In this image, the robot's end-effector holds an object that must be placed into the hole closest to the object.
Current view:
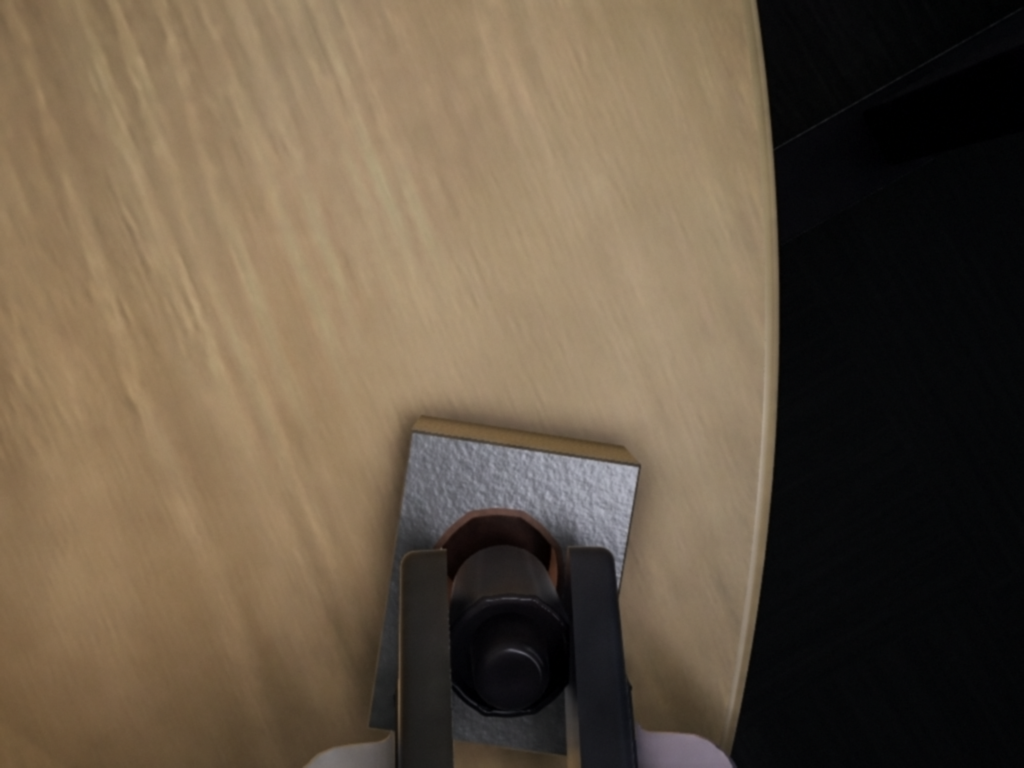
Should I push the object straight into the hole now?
Not yet. Tilt the object's back end 7° toward the viewer, pivoting on its leading end. Then guide it straight in.
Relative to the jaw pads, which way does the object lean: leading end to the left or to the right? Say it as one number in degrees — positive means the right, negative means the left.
-1
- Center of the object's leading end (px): (501, 591)
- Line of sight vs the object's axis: 23°
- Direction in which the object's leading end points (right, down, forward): [-0.06, -0.19, 0.98]
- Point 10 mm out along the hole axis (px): (497, 591)
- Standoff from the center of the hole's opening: 8.4 mm
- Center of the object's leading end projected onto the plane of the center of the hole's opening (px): (501, 577)
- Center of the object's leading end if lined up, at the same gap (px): (497, 589)
